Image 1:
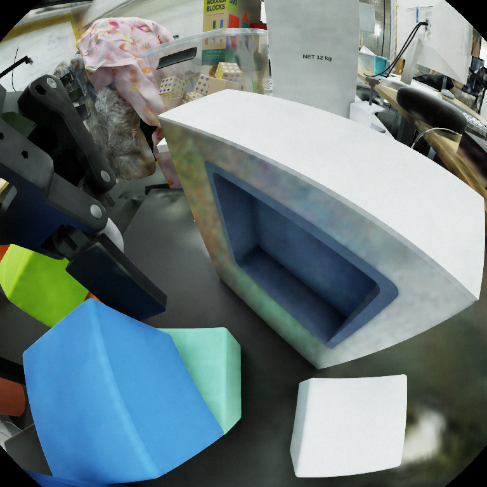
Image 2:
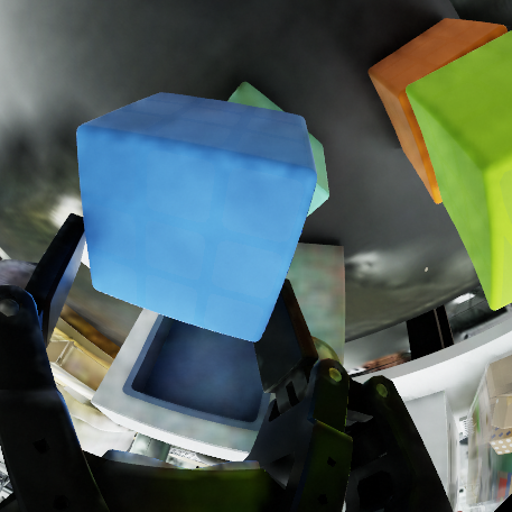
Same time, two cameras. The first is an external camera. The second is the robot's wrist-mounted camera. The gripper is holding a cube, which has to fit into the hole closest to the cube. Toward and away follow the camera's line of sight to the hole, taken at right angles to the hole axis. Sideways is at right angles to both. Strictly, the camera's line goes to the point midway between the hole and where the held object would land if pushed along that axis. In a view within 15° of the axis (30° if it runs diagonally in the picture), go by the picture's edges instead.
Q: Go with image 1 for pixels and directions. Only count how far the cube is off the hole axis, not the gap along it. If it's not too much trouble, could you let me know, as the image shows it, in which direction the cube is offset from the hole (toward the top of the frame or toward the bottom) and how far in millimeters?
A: Toward the bottom of the frame, 3.5 mm
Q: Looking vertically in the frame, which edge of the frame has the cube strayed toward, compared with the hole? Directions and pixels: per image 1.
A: The bottom edge
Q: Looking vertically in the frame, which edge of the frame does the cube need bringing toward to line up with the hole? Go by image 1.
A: The top edge
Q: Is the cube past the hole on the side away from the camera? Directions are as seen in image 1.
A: Yes
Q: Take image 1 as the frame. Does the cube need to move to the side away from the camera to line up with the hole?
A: No
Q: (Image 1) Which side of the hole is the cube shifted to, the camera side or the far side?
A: The far side, 6.6 mm.
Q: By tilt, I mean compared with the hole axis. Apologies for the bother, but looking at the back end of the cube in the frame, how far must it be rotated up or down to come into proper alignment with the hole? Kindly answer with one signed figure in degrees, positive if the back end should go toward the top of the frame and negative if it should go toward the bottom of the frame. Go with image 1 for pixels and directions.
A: -8°
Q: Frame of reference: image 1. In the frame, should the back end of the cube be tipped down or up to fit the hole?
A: down
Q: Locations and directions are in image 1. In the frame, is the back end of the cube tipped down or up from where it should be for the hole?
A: up
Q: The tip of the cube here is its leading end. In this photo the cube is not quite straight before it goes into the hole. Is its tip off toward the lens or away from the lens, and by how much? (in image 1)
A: Toward the lens, 10°
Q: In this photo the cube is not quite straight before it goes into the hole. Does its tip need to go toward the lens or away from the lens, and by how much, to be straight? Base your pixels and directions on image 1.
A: Away from the lens, 10°
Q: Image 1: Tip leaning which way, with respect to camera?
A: Toward the camera.
